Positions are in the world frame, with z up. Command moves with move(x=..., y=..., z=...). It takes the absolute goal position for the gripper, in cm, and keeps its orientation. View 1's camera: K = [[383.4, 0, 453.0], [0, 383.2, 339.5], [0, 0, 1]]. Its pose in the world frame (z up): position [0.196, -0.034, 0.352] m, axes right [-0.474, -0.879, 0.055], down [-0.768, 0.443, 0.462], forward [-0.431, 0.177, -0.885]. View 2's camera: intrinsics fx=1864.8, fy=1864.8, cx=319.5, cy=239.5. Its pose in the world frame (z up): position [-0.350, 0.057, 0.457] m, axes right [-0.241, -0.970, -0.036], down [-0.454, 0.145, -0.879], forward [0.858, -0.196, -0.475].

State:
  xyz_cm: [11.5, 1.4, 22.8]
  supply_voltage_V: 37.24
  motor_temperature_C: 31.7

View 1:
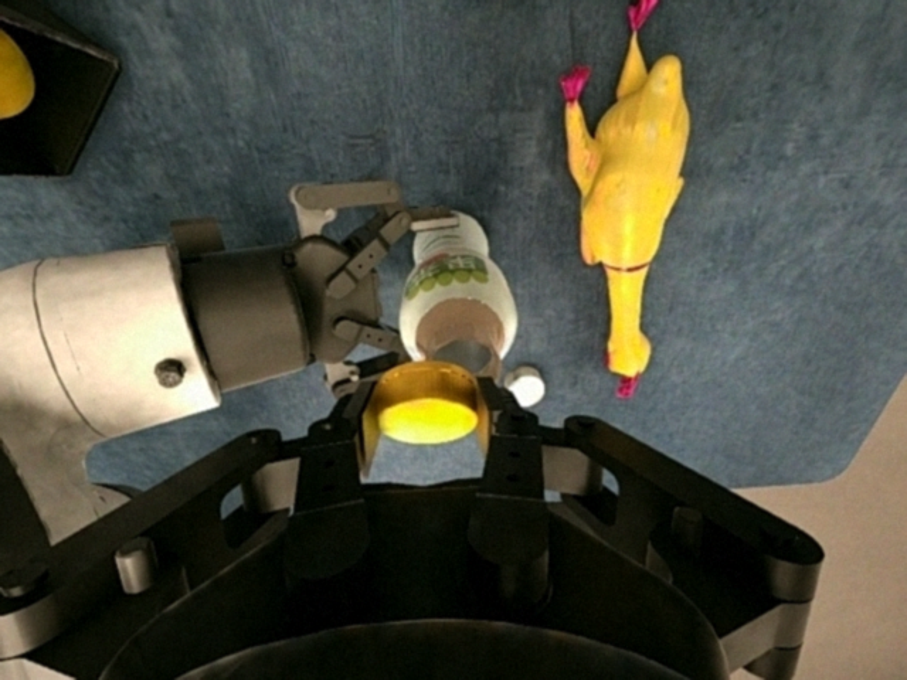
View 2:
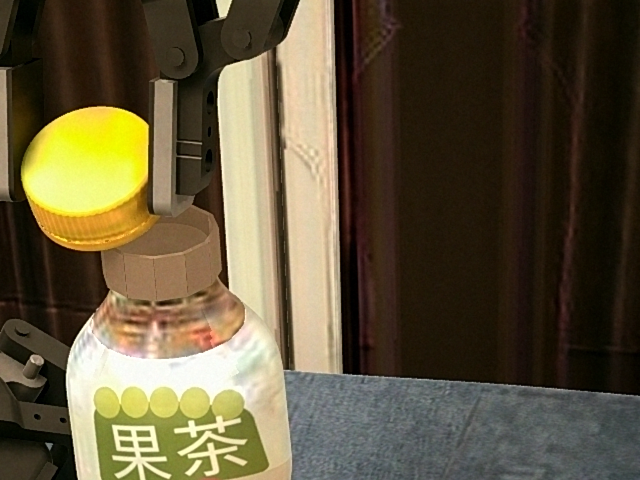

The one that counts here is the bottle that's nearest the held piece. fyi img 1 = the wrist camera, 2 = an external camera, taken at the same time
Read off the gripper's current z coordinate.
22.8 cm
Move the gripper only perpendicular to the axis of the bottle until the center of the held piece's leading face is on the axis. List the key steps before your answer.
Now at [11.5, 1.4, 22.8]
Move by [-0.7, -1.4, 0.0]
x: 11.5 - 0.7 = 10.8
y: 1.4 - 1.4 = 0.0
z: 22.8 + 0.0 = 22.8
Final answer: move(x=10.8, y=0.0, z=22.8)
